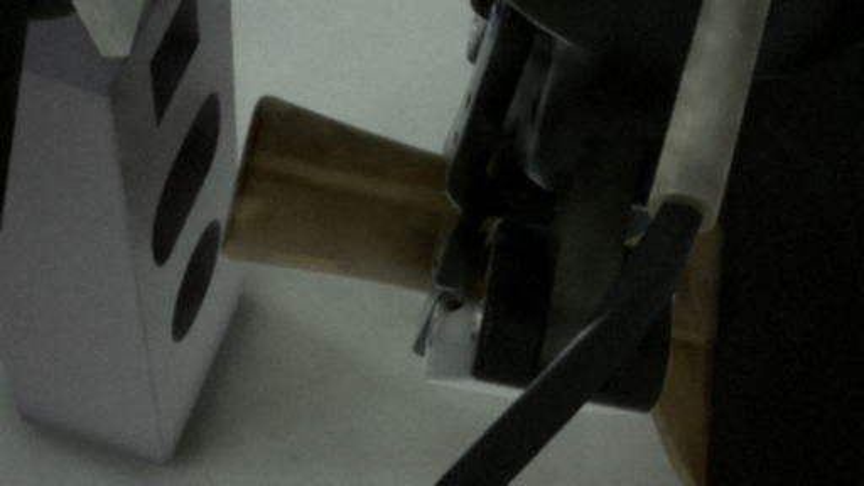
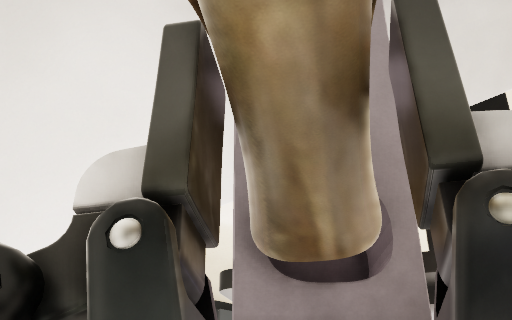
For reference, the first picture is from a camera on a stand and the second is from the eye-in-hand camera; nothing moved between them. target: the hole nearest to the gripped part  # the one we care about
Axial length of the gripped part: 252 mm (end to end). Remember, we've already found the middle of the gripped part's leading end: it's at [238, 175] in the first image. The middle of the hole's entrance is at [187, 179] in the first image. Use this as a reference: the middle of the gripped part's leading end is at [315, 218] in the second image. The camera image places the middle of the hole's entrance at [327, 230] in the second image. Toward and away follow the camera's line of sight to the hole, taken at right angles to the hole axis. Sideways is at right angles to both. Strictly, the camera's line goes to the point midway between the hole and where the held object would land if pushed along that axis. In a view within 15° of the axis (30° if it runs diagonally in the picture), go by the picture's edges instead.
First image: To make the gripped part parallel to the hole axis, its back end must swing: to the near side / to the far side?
Near side
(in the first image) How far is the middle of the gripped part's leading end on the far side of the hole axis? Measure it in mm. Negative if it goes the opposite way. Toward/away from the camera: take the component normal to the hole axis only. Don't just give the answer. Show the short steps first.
The first image: leading end at [238, 175], hole at [187, 179]
The second image: leading end at [315, 218], hole at [327, 230]
Let g be the gap along the axis, d the offset away from the first image's camera, and s the offset downward in the first image
s ≈ -3.8 mm
In the first image it looks 9.2 mm out along the axis: 0.97 g + 0.23 d = 9.2
In the second image it looks -4.2 mm across the axis (right is positive): -0.8 d + 0.61 s = -4.2
Solving: g = 8.9 mm, d = 2.4 mm
So: 2.4
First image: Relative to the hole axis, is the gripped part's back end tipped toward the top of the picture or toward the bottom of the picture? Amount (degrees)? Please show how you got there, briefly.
Leading end at [238, 175]
50 mm back along its center line: [478, 236]
If it were straight, that would be at [477, 252]
The difference has a component of 16.2 px toward the top of the picture
At about 5.01 px/mm, that's 16.2 / 5.01 = 3.2 mm
Its back end leans asin(3.2 / 50) = 4° that way, so its leading end points toward the bottom of the picture
So: Up, 4 deg
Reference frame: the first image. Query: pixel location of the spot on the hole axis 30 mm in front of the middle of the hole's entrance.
[330, 225]
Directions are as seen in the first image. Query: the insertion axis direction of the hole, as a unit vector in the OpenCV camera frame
[-0.95, -0.30, 0.08]
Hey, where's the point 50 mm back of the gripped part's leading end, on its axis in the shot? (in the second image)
[296, 82]
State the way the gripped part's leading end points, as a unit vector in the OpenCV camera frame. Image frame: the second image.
[0.15, 0.59, 0.79]
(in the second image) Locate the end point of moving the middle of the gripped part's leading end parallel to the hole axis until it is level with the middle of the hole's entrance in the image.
[311, 229]
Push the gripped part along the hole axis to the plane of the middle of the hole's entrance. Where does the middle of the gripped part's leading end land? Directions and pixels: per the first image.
[195, 162]
